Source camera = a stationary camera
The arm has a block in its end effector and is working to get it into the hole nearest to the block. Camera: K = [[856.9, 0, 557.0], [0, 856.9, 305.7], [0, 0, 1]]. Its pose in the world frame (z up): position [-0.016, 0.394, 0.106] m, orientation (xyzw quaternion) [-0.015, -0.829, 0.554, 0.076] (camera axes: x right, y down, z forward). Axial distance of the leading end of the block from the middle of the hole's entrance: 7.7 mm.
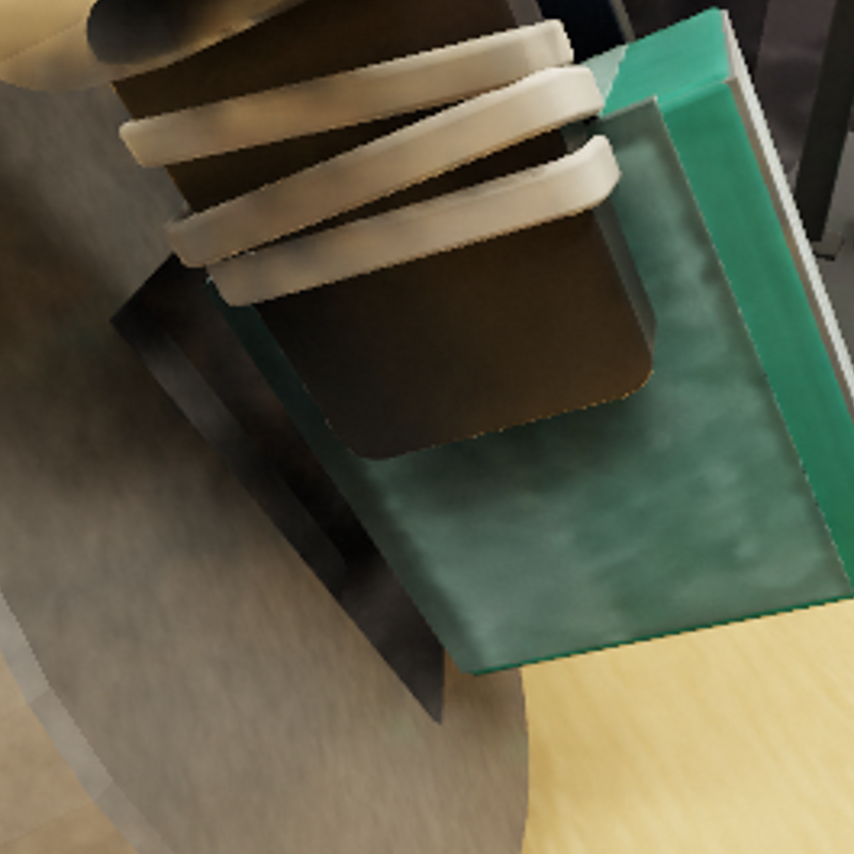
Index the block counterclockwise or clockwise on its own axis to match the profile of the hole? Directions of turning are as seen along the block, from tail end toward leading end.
counterclockwise

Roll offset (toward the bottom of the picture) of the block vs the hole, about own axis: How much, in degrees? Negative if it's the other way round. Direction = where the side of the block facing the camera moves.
-2

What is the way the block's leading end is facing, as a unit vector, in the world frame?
[0.83, -0.26, -0.50]

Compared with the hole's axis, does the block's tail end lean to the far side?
no

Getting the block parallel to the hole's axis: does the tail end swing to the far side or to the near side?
far side

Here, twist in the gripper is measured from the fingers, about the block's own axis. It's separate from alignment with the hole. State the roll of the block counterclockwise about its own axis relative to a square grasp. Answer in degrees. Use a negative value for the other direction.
-1

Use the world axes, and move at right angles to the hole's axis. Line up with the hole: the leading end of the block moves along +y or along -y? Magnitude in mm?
-y, 0.2 mm

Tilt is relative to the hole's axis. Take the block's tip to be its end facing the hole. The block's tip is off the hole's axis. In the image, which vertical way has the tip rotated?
Up

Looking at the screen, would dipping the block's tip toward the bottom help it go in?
Yes

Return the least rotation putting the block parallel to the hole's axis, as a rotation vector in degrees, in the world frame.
[8, 2, 13]
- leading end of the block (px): (402, 409)
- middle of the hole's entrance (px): (326, 445)
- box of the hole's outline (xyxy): [108, 195, 446, 732]
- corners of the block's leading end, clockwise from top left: (200, 284), (343, 163), (524, 484), (468, 684)
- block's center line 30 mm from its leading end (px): (726, 304)
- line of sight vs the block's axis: 60 degrees
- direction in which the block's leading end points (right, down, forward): [-0.90, 0.31, 0.31]
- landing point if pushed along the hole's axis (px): (326, 447)
